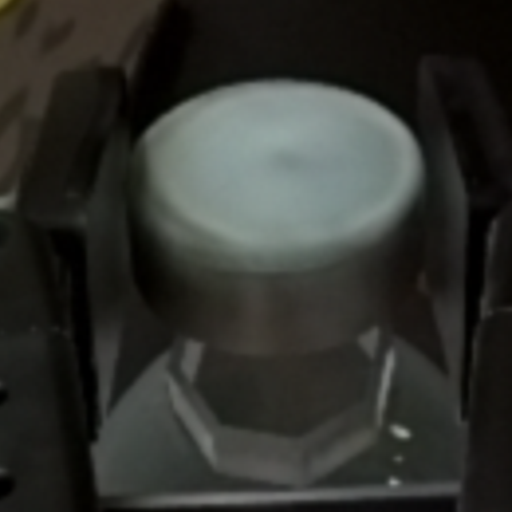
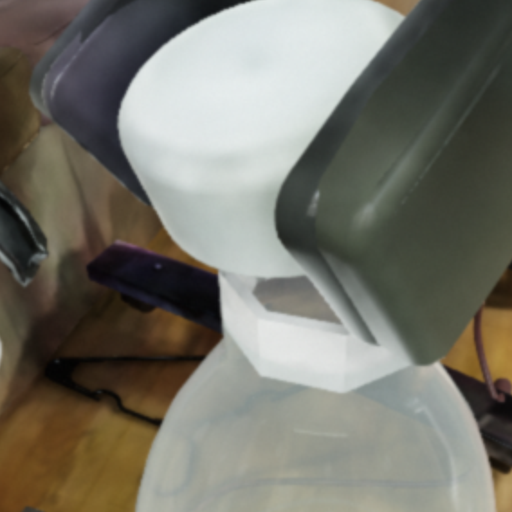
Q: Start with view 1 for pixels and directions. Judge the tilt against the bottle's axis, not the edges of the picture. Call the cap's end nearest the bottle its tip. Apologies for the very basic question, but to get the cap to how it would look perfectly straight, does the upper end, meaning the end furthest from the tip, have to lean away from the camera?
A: No
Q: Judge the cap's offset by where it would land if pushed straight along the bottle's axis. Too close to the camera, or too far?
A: Too far.
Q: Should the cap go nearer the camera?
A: Yes
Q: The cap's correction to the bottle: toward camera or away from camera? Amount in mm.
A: Toward camera, 3.2 mm.
